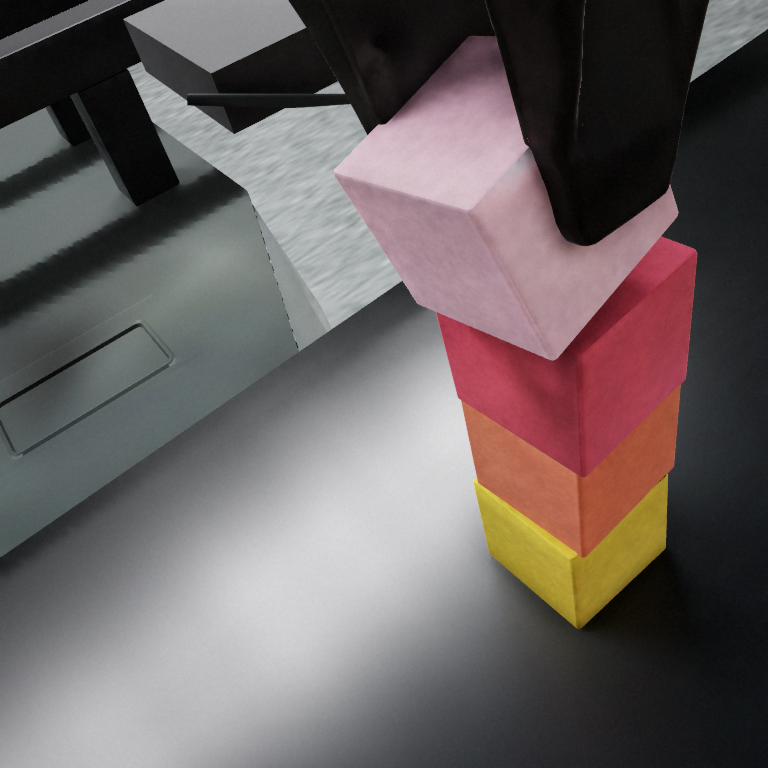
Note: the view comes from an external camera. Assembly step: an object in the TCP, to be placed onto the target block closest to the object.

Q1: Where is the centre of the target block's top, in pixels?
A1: (558, 265)
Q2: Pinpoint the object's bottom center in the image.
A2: (540, 263)
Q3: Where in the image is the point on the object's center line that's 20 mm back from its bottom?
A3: (498, 178)
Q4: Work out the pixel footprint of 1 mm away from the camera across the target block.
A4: 3.3
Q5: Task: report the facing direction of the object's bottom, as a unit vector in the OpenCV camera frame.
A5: [0.47, 0.59, 0.66]
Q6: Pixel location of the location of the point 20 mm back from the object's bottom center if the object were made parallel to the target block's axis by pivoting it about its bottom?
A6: (531, 165)
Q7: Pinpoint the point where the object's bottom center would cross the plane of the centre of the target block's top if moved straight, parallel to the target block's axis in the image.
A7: (543, 290)
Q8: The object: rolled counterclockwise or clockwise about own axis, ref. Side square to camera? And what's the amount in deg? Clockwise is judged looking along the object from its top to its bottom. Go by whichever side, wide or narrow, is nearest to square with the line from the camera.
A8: 33 degrees counterclockwise
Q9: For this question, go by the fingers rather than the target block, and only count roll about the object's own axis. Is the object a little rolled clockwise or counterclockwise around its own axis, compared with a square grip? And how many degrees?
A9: 1 degree clockwise
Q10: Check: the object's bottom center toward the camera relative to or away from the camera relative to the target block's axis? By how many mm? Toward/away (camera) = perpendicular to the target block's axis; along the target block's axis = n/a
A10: 6.7 mm toward
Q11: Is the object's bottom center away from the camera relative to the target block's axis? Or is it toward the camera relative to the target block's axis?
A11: Toward
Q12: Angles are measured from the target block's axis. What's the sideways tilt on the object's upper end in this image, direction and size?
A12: Left, 15°
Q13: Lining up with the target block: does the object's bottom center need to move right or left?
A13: Right
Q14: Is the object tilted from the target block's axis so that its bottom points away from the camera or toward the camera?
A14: Away
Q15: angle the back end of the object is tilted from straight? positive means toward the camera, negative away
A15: +4°
